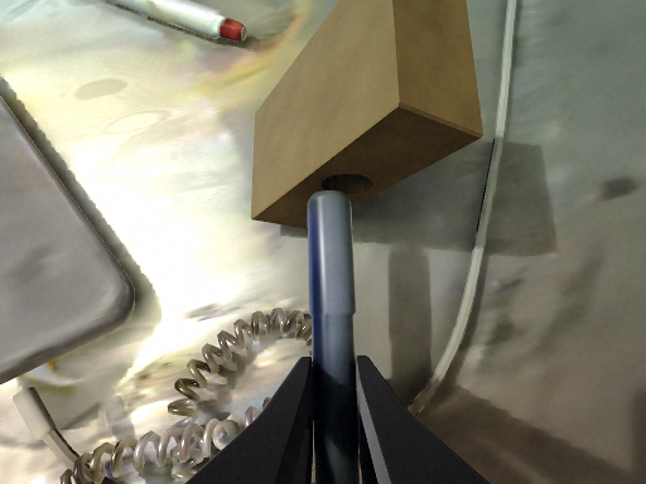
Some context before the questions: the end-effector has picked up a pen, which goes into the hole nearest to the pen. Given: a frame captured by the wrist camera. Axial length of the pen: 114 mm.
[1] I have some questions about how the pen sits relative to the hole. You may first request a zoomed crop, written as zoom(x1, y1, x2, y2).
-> zoom(220, 140, 460, 380)
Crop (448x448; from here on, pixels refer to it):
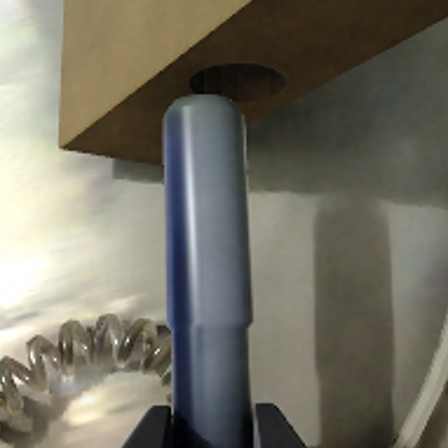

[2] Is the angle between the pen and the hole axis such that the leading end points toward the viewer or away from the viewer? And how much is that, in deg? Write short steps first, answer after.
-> If it were straight, the pen would be seen about 68° from end-on
It's seen about 72° from end-on
Its tail end leans 72 - 68 = 4° away from the viewer, so its leading end points toward the viewer
=> toward, 4°

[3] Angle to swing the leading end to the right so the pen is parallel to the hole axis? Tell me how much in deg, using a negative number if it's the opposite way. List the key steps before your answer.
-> Leading end at (203, 103)
30 mm back along its center line: (209, 292)
If it were straight, that would be at (205, 291)
The difference has a component of 2.8 px to the right
At about 6.63 px/mm, that's 2.8 / 6.63 = 0.4 mm
Its tail end leans asin(0.4 / 30) = 1° that way, so its leading end points to the left
=> 1

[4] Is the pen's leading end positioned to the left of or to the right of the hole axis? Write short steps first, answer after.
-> Leading end at (203, 103), hole at (237, 84)
Gap along the axis ≈ 2.5 mm
Pushed straight in, it lands at (203, 88)
Its miss has a component of 34.0 px to the left
Scale that way ≈ 6.26 px/mm
Offset = 34.0 / 6.26 = 5.4 mm
=> left

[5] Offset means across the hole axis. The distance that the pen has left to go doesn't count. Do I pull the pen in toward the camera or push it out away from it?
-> Pull it in toward the camera, 1.6 mm.

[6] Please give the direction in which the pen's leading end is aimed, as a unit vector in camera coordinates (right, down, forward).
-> [-0.03, -0.98, 0.20]

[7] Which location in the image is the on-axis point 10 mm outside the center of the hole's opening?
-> (238, 144)
